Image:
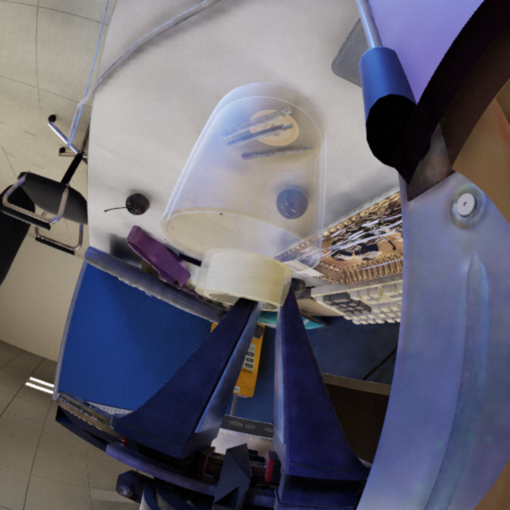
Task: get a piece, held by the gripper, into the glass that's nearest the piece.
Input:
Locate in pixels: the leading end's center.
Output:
(247, 265)

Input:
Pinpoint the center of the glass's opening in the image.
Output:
(238, 249)

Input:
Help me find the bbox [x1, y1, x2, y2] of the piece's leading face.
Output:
[203, 248, 292, 278]

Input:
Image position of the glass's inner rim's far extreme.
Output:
(235, 268)

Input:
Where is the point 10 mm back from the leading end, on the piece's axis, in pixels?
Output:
(243, 286)

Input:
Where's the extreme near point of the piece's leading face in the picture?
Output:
(252, 251)

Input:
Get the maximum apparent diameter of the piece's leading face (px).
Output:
90 px

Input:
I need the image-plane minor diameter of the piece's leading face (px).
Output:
24 px

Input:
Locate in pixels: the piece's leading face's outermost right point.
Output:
(291, 274)

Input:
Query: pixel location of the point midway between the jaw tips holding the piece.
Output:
(275, 281)

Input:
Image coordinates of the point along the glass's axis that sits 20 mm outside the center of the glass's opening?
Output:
(229, 288)

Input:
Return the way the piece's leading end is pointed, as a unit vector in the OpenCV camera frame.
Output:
[0.19, -0.93, 0.30]

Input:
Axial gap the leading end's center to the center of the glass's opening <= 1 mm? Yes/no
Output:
no

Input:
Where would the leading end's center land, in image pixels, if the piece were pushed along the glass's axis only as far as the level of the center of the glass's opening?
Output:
(251, 247)

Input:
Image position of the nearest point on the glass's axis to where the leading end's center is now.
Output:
(234, 265)

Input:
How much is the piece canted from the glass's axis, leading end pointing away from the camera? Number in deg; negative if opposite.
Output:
-1

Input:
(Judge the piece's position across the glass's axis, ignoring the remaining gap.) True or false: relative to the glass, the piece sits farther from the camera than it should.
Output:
False

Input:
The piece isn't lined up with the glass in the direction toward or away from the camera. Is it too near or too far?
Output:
Too near

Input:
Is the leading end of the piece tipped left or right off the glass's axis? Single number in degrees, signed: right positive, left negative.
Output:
-1

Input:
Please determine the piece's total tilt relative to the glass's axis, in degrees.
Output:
1°
